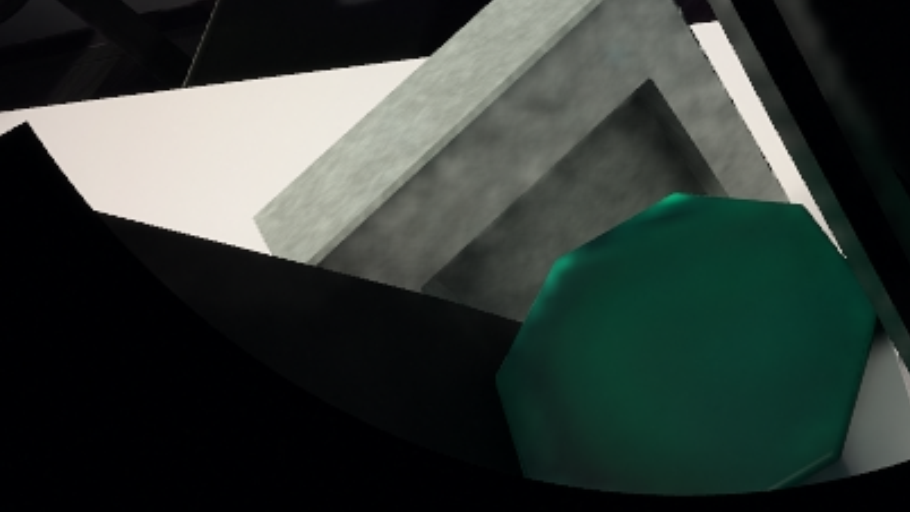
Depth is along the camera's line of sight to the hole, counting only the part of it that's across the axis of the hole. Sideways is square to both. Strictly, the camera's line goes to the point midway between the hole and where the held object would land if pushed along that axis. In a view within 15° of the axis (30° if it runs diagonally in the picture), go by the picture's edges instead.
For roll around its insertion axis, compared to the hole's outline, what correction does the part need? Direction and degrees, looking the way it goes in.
Counterclockwise 5°

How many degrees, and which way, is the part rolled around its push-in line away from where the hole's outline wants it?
5° clockwise.

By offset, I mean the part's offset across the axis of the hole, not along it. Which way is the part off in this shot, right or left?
It's off to the right.

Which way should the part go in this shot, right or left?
It should go left.

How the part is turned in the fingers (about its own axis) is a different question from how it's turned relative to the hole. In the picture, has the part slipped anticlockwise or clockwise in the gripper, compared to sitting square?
clockwise

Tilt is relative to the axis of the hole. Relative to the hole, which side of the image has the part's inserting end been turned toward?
Right

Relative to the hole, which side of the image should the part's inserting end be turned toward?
Left
